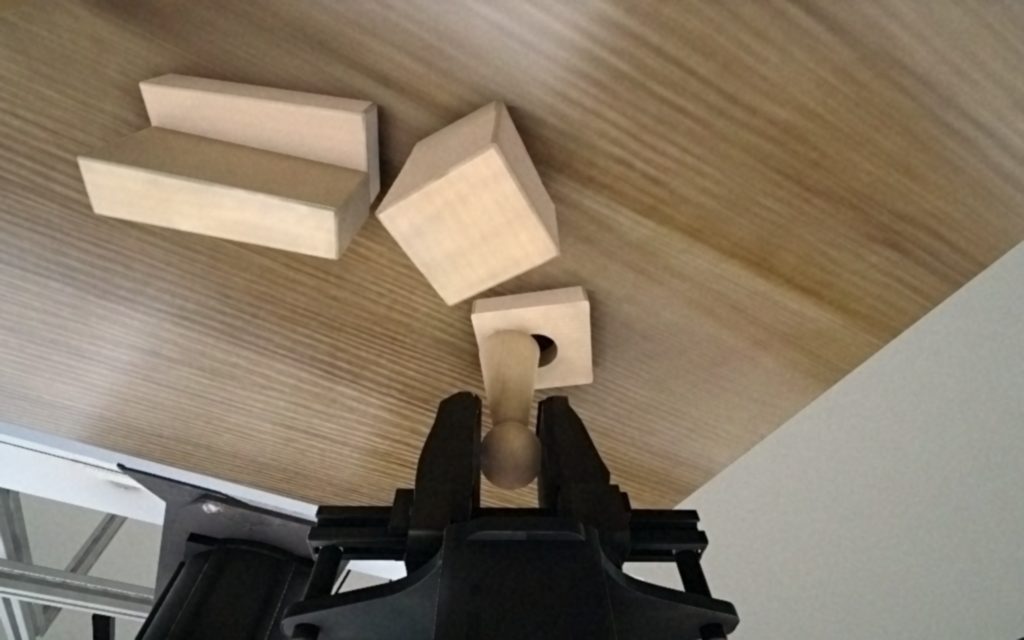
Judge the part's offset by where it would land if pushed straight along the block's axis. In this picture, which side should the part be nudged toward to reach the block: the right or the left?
It should be nudged toward the right.
